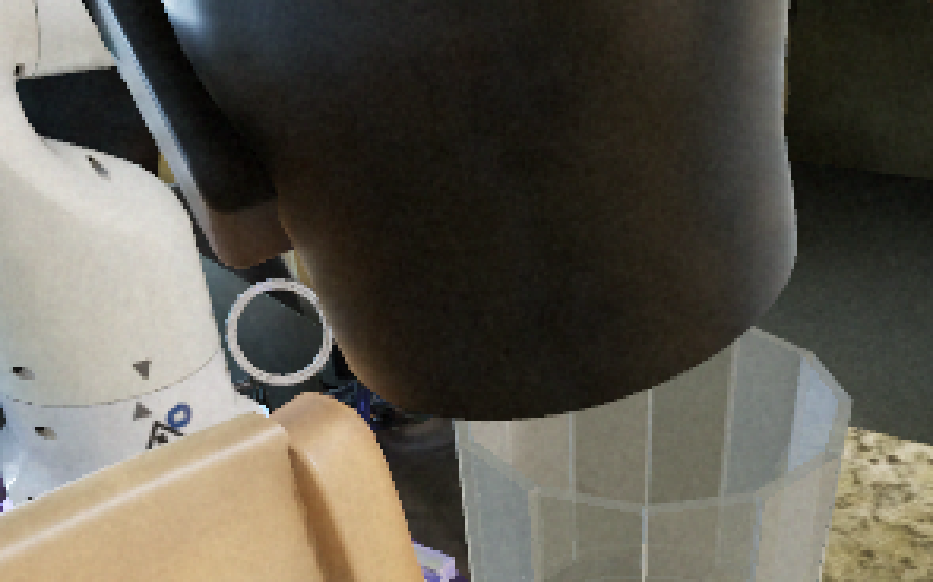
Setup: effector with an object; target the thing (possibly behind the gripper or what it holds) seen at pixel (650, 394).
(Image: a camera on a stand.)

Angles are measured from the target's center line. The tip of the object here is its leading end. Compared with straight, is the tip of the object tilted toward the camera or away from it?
The tip is tilted 8° away from the camera.
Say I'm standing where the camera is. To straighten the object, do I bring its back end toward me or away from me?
Away
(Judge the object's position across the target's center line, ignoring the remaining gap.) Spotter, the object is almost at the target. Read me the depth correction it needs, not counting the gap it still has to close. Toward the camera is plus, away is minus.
+6 mm
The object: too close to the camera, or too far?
Too far
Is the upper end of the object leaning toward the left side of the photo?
Yes
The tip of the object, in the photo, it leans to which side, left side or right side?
right
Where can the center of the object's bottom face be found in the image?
[562, 270]
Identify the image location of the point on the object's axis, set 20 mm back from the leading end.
[507, 68]
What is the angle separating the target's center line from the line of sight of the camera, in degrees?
60°
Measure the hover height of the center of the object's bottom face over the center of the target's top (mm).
11 mm
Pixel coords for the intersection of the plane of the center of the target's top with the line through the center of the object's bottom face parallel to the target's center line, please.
[565, 364]
